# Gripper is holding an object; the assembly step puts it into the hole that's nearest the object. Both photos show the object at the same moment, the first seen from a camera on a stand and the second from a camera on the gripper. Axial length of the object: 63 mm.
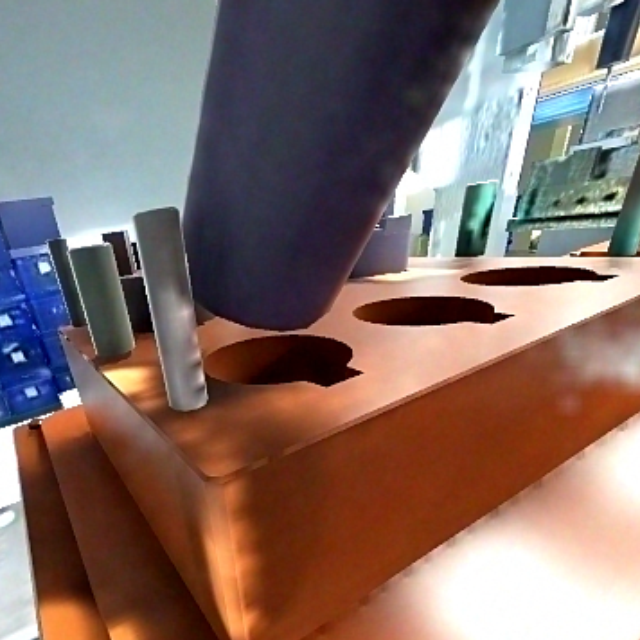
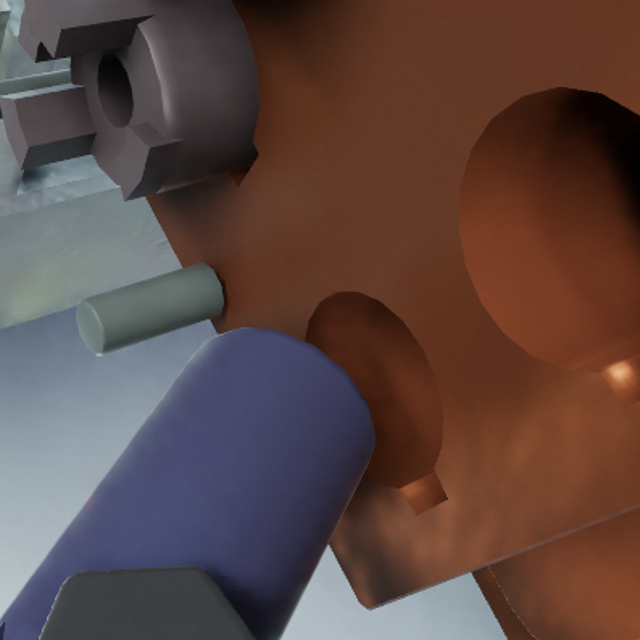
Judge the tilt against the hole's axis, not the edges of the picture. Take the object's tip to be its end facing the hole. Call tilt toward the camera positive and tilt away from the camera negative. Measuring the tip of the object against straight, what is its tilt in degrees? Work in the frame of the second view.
-14.3°
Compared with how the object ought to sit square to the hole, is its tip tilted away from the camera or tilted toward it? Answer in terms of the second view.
Away from the camera
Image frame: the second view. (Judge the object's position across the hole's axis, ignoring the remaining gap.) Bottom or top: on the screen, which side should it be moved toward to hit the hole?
bottom
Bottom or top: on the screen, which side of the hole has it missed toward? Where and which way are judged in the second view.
top
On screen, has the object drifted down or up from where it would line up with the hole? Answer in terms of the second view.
Up
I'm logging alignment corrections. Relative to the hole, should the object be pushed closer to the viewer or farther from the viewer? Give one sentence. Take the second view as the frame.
It should be pushed closer to the viewer.
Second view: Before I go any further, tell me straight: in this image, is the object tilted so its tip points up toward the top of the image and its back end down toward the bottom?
Yes
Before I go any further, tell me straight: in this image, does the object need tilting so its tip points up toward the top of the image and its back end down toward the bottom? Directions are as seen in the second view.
No
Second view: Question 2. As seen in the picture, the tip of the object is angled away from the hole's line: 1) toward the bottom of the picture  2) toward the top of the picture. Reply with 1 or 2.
2
